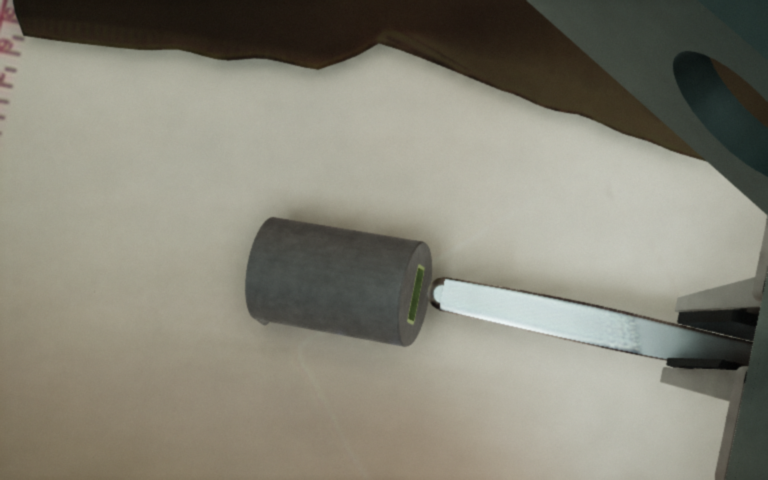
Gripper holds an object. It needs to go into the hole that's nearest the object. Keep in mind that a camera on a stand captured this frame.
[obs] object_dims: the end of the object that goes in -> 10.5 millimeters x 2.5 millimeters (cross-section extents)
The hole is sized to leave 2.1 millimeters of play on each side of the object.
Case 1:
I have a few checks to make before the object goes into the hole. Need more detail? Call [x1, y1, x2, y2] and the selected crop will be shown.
[360, 180, 560, 380]
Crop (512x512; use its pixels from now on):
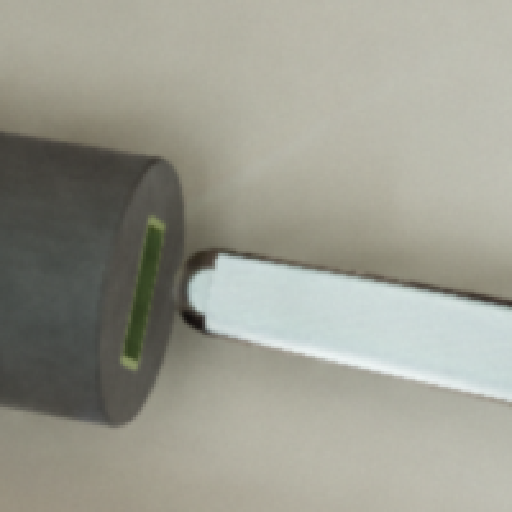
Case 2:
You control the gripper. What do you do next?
Roll the object 9.2° clockwise, as seen from its rear end. Shift the object 0.002 m toward the bottom of the picture and 0.002 m nearer to the camera. Then slide it straight in.
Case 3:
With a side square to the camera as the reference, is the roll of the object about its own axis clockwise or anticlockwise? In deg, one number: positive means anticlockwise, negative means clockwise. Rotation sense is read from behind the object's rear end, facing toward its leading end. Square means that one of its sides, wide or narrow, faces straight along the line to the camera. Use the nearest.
4.3
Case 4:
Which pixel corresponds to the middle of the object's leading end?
(173, 283)
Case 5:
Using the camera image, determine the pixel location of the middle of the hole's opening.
(143, 293)
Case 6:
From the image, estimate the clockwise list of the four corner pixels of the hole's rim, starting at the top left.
(148, 223), (163, 232), (138, 362), (122, 355)
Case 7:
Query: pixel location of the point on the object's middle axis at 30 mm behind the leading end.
(436, 334)
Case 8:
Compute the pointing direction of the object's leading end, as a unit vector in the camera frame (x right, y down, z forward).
[-0.94, -0.17, 0.30]
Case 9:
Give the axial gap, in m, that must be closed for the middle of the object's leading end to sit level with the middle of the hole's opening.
0.003 m
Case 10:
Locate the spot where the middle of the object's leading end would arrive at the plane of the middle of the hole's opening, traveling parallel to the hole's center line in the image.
(150, 280)
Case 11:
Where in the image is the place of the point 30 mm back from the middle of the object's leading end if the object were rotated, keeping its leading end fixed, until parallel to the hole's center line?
(437, 329)
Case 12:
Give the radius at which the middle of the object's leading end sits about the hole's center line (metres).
0.003 m
